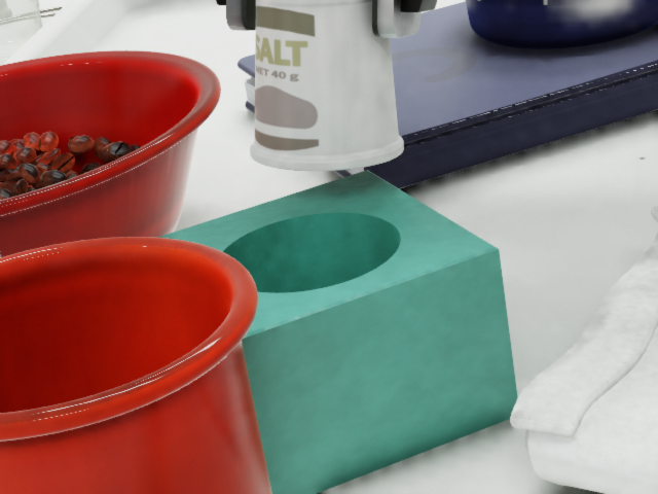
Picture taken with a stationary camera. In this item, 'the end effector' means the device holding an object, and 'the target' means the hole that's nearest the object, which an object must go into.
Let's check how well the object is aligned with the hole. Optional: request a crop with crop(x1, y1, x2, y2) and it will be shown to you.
crop(120, 0, 520, 400)
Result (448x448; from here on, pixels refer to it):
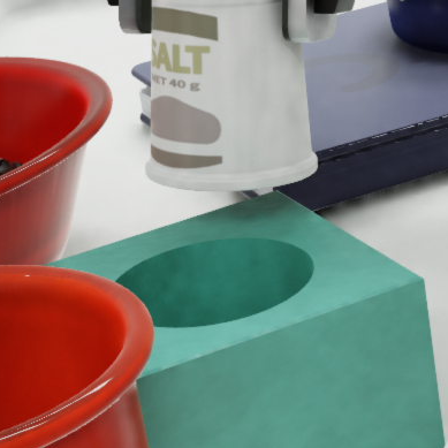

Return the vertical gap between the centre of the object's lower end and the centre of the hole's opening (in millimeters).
11

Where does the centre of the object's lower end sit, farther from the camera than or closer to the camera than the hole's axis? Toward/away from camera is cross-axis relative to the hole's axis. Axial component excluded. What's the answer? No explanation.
farther

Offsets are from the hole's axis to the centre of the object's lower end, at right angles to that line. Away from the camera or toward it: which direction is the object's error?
Away from the camera.

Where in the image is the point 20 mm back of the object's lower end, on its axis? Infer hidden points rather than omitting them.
(228, 96)

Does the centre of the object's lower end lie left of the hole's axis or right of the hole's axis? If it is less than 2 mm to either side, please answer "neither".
right

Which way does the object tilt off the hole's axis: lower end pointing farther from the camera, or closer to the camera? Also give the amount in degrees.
6.2° closer

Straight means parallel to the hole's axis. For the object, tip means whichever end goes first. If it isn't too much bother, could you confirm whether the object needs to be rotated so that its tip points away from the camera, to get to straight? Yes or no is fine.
Yes

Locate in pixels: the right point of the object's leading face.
(317, 166)

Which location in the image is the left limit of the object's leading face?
(145, 174)

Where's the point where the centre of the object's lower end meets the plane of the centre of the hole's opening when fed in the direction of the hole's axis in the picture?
(238, 210)

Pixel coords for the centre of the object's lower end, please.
(231, 170)

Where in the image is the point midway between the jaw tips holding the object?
(227, 38)

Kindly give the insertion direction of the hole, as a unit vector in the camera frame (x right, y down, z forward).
[0.16, 0.90, 0.40]
